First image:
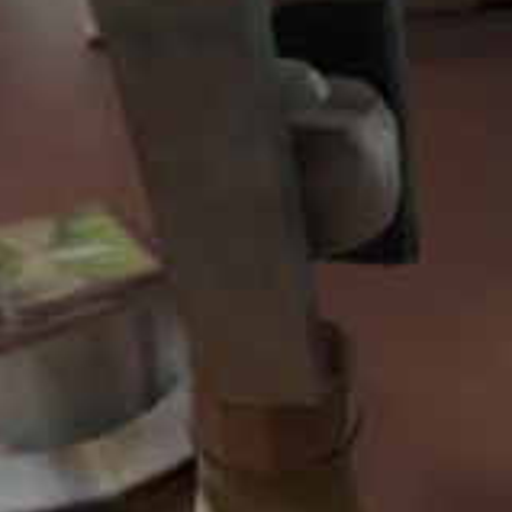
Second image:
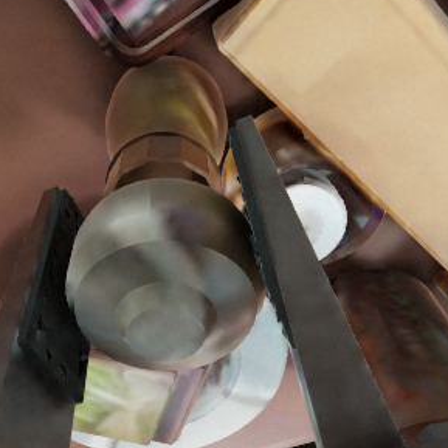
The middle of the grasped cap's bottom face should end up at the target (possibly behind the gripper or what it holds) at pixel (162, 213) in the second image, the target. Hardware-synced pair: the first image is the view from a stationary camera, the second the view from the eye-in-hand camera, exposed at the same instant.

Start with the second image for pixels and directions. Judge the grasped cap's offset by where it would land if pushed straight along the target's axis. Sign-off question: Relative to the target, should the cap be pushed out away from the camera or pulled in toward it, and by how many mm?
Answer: Out away from the camera, 8.3 mm

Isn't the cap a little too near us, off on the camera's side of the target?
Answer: Yes

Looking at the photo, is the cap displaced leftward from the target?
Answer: No

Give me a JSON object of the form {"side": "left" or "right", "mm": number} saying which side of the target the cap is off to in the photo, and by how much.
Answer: {"side": "right", "mm": 1.3}

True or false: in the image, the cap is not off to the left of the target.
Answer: True

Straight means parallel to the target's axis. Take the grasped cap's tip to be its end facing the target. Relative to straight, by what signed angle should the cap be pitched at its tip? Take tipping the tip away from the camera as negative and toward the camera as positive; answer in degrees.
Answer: -5.7°
